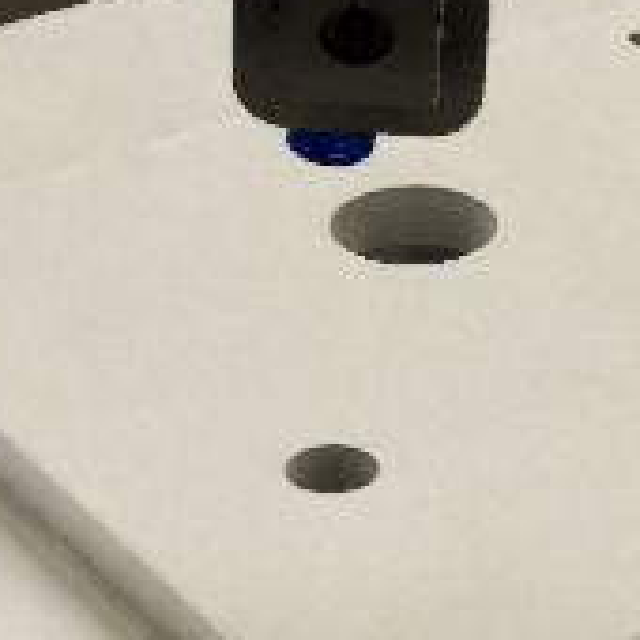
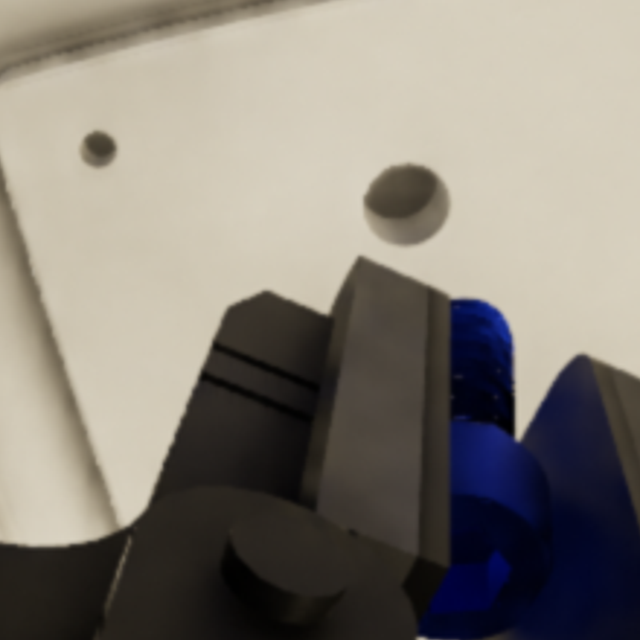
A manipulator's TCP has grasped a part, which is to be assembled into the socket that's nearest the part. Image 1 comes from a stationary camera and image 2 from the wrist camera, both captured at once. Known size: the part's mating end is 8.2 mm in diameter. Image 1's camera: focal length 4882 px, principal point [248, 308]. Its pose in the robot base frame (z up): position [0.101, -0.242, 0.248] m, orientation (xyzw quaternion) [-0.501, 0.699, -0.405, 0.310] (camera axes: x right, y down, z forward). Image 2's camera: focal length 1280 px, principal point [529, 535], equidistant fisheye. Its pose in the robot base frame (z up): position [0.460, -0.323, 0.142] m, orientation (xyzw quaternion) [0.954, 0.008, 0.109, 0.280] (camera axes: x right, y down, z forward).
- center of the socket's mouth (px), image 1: [332, 468]
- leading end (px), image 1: [329, 143]
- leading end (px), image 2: [463, 341]
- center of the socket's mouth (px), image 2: [406, 205]
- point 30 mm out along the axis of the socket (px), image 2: [448, 316]
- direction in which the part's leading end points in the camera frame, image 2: [-0.02, -0.63, 0.77]
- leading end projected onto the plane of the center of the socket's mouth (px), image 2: [412, 212]
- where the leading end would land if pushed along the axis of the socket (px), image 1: [337, 463]
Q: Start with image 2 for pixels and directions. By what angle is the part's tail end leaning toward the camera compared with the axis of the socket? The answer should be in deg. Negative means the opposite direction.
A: -3
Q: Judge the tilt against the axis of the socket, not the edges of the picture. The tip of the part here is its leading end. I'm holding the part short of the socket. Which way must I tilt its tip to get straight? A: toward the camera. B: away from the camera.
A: B
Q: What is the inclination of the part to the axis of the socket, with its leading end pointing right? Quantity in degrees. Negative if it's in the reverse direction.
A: 12
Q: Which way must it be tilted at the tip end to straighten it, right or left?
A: left
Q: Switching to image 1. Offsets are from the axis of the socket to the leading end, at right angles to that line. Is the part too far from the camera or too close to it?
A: Too far from the camera, by 0.9 mm.
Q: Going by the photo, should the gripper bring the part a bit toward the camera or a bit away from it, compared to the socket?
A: A bit toward the camera, 0.9 mm.
